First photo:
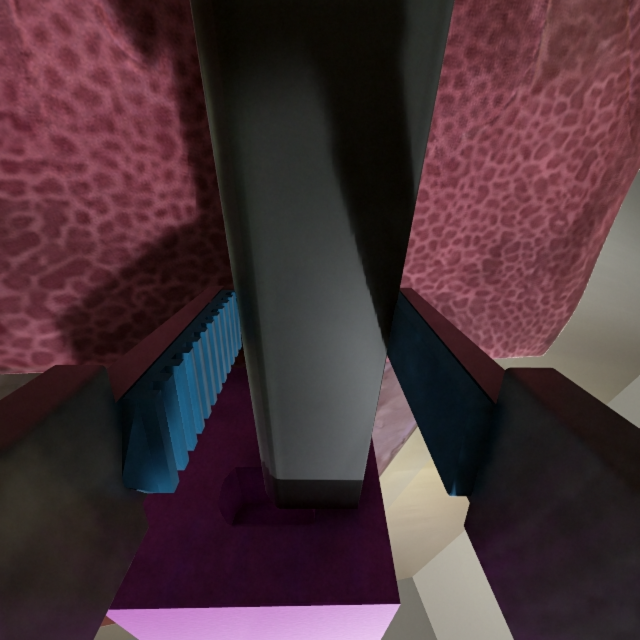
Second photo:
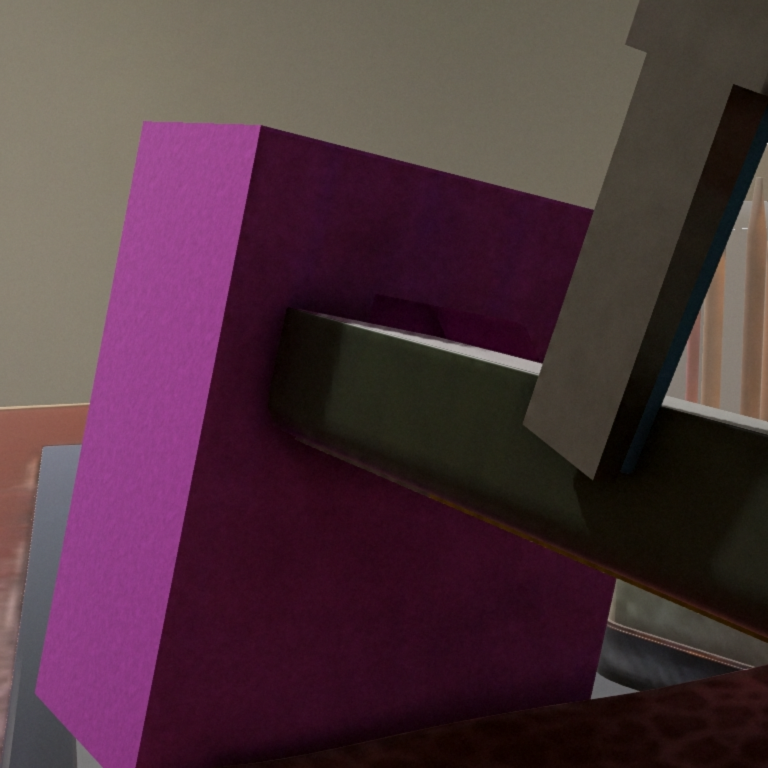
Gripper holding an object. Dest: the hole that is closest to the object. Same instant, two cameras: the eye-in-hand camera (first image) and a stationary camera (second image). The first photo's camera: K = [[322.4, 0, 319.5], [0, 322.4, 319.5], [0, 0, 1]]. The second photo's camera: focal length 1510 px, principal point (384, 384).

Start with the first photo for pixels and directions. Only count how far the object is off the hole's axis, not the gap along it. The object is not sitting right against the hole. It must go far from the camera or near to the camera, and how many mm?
Near to the camera, by 2.3 mm.

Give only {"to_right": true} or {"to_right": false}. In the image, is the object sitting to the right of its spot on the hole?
{"to_right": true}

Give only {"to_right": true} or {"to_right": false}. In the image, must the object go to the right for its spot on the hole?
{"to_right": false}

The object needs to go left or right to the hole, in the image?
Left
